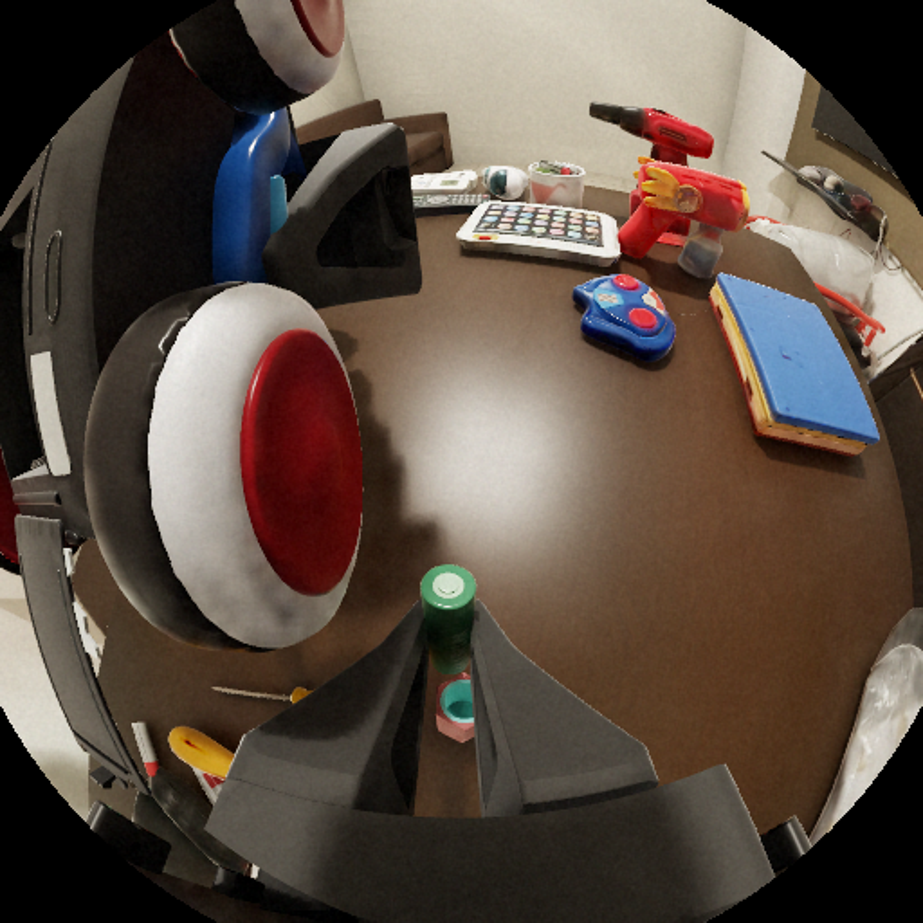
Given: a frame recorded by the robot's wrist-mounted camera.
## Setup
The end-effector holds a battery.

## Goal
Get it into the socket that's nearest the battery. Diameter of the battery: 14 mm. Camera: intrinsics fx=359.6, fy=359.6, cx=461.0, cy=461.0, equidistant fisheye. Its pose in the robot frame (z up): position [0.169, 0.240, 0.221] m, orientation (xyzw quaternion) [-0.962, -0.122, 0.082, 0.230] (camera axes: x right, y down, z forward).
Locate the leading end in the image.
(450, 657)
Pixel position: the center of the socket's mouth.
(464, 700)
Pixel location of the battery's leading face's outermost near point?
(448, 675)
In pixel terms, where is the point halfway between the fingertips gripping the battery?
(449, 613)
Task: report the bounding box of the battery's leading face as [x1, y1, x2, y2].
[430, 640, 469, 675]
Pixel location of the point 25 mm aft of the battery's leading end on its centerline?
(449, 628)
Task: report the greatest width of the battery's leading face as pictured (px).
39
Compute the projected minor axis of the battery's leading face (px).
34
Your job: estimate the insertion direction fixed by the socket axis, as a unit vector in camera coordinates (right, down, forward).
[-0.03, 0.80, 0.60]
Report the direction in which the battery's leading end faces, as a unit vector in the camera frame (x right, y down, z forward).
[-0.02, 0.80, 0.60]
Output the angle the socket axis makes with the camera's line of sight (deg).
15
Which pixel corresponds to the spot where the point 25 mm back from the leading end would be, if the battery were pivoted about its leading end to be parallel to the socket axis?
(450, 627)
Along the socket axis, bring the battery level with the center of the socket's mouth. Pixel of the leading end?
(449, 682)
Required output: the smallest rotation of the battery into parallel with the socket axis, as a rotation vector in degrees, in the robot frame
[0, 1, 0]
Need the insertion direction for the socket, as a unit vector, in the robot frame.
[0.00, -0.45, -0.89]
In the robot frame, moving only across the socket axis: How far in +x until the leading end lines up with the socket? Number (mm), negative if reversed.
8.6
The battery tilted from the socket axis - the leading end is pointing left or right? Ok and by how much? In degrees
1 degree right
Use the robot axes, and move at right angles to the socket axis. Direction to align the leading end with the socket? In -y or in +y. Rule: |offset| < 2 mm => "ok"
-y
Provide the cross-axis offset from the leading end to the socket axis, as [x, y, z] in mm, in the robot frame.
[8.6, -5.8, 2.9]
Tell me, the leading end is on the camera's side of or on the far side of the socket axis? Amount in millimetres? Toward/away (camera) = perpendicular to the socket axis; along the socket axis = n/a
8.3 mm to the far side
